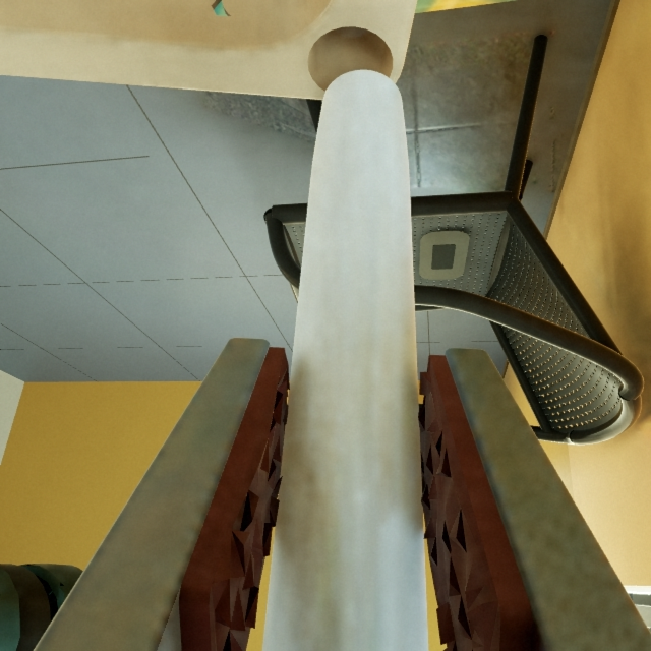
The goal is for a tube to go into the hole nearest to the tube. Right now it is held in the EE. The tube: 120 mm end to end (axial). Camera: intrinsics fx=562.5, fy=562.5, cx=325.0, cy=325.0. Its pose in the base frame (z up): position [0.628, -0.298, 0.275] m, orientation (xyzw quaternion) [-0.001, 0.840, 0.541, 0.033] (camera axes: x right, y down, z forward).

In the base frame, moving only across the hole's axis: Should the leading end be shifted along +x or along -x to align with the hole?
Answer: +x
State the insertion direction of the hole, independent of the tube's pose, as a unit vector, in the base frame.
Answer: [0.00, 0.00, -1.00]
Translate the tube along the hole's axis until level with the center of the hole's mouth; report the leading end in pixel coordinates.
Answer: (363, 78)
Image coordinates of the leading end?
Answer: (362, 104)
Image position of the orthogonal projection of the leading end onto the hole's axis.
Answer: (348, 91)
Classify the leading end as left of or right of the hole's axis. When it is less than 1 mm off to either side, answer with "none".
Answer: right
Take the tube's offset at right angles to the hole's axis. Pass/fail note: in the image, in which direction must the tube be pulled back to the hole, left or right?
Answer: Left
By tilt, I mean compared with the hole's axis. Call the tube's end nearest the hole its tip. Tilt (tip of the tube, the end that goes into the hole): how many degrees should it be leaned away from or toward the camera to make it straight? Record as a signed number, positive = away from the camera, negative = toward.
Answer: -7.1°
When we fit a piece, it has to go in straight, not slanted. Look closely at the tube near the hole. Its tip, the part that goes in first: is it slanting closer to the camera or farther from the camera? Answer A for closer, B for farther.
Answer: B
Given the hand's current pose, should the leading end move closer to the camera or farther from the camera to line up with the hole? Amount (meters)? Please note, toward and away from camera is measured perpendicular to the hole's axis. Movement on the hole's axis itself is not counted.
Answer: 0.0031 m closer
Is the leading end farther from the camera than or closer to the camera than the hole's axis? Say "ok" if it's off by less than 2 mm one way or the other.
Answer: farther
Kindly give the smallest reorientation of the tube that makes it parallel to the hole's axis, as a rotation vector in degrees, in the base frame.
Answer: [-7, 0, 0]
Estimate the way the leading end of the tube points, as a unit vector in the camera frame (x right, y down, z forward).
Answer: [0.05, -0.85, 0.52]
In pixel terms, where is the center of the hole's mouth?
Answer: (350, 64)
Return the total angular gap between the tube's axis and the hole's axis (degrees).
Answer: 7.1
